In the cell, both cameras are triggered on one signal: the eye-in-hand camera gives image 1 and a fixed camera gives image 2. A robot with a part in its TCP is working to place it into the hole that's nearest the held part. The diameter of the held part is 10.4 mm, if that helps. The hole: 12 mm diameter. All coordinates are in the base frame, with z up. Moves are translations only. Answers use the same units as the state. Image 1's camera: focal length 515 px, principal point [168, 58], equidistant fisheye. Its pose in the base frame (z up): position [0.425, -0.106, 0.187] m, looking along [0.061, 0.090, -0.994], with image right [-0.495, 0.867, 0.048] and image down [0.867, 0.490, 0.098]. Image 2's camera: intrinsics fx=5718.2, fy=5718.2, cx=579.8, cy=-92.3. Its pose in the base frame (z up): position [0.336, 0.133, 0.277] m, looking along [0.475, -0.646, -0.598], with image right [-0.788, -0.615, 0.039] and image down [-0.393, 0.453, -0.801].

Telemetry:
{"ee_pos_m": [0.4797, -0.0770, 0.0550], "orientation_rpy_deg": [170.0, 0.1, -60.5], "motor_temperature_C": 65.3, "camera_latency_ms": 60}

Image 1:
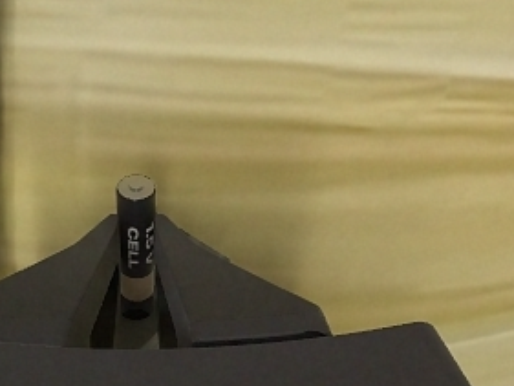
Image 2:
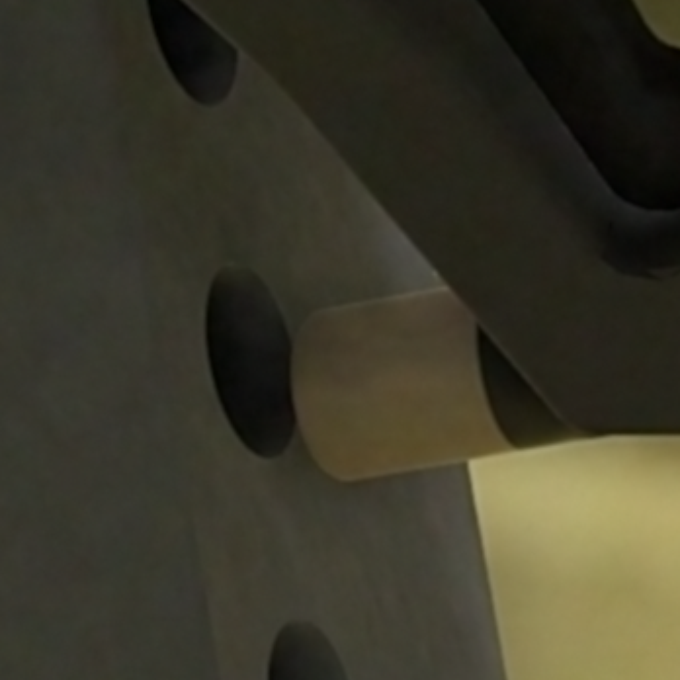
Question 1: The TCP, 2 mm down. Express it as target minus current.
[0.0000, 0.0000, -0.0020]
